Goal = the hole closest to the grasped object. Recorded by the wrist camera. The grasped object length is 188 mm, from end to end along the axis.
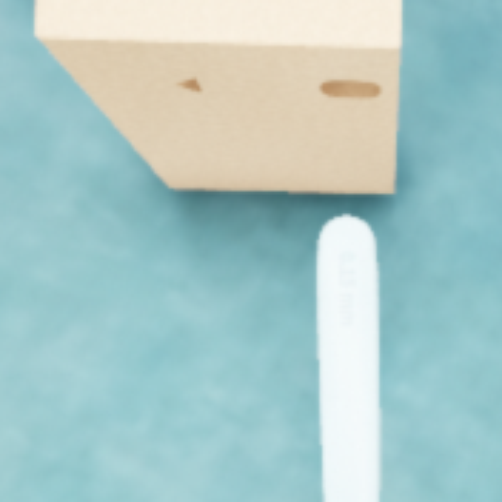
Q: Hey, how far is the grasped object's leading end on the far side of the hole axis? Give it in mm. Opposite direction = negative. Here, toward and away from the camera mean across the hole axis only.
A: 0.3
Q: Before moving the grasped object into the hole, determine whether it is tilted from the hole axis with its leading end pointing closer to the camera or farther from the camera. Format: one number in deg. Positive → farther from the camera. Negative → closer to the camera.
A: 10
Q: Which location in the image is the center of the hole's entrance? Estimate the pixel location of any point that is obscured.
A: [350, 89]
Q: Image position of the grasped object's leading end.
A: [347, 217]
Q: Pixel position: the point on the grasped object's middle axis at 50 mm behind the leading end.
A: [345, 404]
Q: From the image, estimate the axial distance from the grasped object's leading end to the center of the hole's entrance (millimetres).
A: 33.4 mm
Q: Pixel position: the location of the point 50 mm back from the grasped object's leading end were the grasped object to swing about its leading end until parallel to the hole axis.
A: [343, 408]
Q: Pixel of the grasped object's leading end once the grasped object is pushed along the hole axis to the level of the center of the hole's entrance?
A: [349, 90]
